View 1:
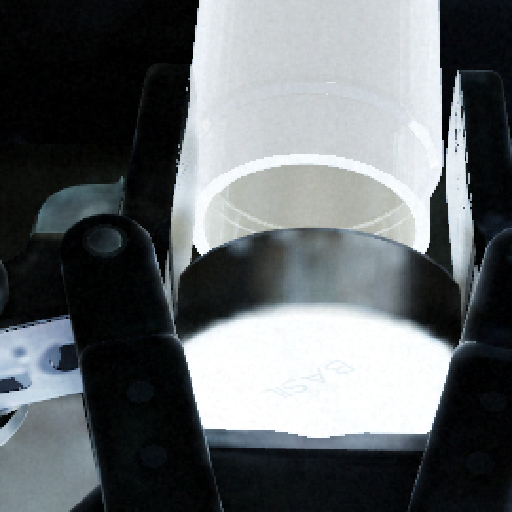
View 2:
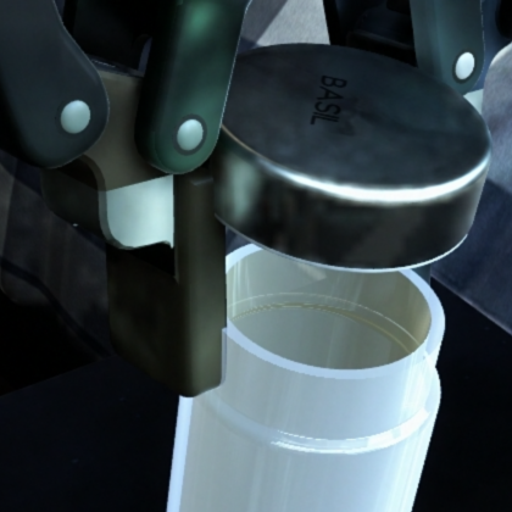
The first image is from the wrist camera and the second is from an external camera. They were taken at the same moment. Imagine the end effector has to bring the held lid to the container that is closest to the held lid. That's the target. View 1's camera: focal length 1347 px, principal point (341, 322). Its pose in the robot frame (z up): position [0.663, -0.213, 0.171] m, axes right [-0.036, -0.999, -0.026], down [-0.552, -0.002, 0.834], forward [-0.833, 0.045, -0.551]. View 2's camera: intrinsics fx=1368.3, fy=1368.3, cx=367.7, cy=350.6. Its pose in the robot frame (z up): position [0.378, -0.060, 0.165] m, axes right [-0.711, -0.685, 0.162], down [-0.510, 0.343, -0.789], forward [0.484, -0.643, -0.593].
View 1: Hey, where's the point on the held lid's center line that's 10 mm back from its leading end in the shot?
(316, 369)
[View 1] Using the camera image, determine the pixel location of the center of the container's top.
(309, 232)
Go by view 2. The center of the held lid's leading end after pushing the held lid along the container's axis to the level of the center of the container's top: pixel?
(317, 283)
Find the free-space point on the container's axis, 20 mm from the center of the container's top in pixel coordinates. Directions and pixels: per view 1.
(304, 338)
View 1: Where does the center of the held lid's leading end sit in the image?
(318, 310)
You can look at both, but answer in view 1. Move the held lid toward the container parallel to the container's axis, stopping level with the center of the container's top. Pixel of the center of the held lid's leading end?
(322, 215)
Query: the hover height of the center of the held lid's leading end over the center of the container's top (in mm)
17.9 mm
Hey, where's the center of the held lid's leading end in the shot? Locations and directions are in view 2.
(333, 188)
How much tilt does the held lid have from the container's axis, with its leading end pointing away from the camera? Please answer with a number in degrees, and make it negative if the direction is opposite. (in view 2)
1
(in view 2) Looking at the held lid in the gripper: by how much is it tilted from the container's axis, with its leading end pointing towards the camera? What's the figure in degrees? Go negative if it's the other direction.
-1
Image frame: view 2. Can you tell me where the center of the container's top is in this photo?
(326, 302)
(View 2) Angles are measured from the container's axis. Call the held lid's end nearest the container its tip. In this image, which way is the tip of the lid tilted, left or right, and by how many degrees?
Left, 2 degrees
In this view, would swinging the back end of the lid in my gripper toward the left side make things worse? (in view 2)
No
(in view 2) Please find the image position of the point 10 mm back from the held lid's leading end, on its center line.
(345, 132)
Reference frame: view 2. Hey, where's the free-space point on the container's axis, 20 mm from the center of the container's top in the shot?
(345, 194)
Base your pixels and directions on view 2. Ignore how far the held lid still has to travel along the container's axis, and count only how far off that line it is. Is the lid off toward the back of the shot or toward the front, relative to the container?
Toward the back
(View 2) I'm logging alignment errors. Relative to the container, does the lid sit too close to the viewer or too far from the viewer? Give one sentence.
It sits too far from the viewer.
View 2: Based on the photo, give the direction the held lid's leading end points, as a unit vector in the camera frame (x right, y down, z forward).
[-0.20, 0.77, 0.61]
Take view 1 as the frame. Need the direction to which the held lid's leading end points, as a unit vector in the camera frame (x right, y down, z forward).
[0.02, -0.86, 0.52]
